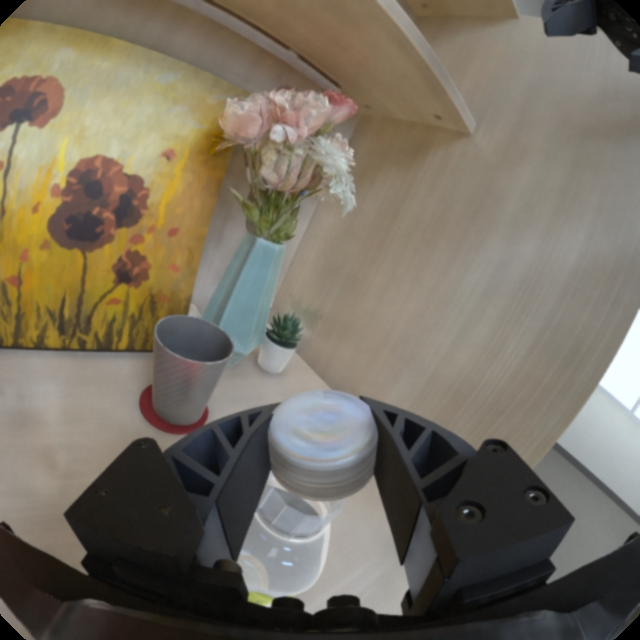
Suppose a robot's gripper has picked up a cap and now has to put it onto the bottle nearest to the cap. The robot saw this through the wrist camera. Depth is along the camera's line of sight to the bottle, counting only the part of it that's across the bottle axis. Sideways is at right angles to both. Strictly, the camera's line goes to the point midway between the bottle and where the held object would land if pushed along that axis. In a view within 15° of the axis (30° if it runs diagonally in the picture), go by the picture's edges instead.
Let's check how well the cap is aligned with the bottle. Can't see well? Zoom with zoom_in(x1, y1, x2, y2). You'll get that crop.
zoom_in(230, 360, 400, 530)
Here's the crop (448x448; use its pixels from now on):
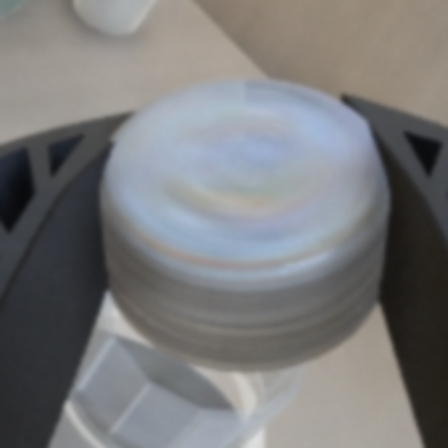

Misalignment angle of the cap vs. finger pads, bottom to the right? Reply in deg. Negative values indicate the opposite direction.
0

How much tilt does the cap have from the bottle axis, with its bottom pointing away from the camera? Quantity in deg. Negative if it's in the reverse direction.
+13

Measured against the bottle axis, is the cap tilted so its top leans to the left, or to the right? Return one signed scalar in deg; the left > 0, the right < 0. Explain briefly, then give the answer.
Bottom at (245, 260)
20 mm back along its center line: (245, 163)
If it were straight, that would be at (309, 169)
The difference has a component of 54.9 px to the left
At about 7.52 px/mm, that's 54.9 / 7.52 = 7.3 mm
Its top leans asin(7.3 / 20) = 21° that way, so its bottom points to the right
Final answer: +21

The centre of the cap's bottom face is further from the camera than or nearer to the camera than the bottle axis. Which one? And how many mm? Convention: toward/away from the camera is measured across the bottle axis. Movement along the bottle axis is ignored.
Further, 1.6 mm

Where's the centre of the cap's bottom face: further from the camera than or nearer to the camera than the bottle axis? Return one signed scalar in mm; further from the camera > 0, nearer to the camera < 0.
+1.6

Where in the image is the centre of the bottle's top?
(208, 324)

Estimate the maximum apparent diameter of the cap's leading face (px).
281 px

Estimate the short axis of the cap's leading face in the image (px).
206 px

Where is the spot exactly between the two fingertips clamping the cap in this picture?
(245, 136)

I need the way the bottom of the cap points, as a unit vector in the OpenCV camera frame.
[0.00, 0.92, 0.39]

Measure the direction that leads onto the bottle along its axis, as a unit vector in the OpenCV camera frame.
[-0.42, 0.85, 0.33]

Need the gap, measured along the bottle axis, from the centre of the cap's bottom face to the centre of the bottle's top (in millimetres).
14.5 mm

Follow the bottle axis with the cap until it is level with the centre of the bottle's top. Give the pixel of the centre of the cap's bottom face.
(206, 314)

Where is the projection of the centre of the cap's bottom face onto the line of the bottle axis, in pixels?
(248, 271)
